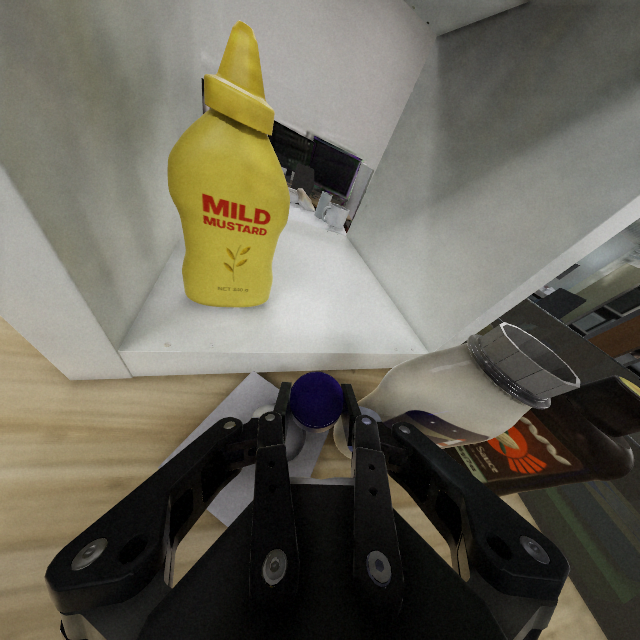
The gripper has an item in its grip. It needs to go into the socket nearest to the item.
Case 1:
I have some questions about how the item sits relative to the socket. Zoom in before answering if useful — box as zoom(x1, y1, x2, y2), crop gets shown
zoom(240, 330, 380, 470)
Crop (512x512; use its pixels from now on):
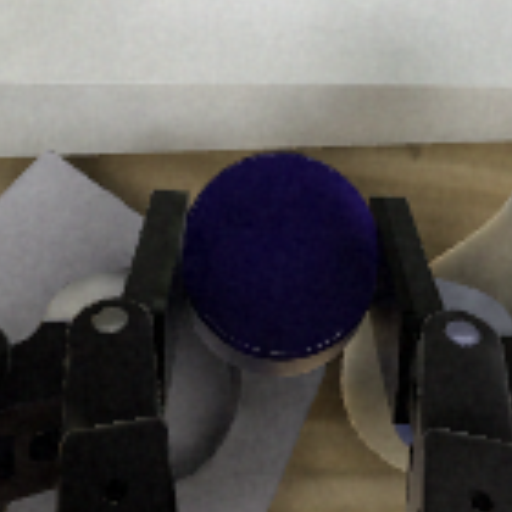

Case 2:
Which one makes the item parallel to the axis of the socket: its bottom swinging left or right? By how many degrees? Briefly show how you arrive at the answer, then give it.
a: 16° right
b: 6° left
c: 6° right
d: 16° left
Bottom at (277, 267)
10 mm back along its center line: (280, 251)
If it were straight, that would be at (294, 247)
The difference has a component of 13.3 px left
At about 4.75 px/mm, that's 13.3 / 4.75 = 2.8 mm
Its tail end leans asin(2.8 / 10) = 16° that way, so its bottom points right
Answer: d

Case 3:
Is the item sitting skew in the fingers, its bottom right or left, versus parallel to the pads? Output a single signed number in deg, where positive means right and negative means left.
0

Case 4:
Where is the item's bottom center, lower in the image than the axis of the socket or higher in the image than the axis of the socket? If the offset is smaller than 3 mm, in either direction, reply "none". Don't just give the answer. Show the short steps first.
Bottom at (277, 267), socket at (155, 375)
Gap along the axis ≈ 39.2 mm
Pushed straight in, it lands at (224, 329)
Its miss has a component of 54.1 px up in the image
Scale that way ≈ 4.63 px/mm
Offset = 54.1 / 4.63 = 11.7 mm
Answer: Higher

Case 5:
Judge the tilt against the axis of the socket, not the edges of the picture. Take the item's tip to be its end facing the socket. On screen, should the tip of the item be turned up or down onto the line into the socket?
down

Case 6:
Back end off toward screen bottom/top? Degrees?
Toward screen bottom, 6°

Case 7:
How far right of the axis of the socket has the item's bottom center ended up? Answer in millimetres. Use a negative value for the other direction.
15.5

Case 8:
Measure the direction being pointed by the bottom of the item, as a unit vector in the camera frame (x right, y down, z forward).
[-0.07, 0.65, 0.76]

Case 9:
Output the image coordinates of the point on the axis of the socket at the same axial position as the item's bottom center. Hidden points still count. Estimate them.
(200, 316)
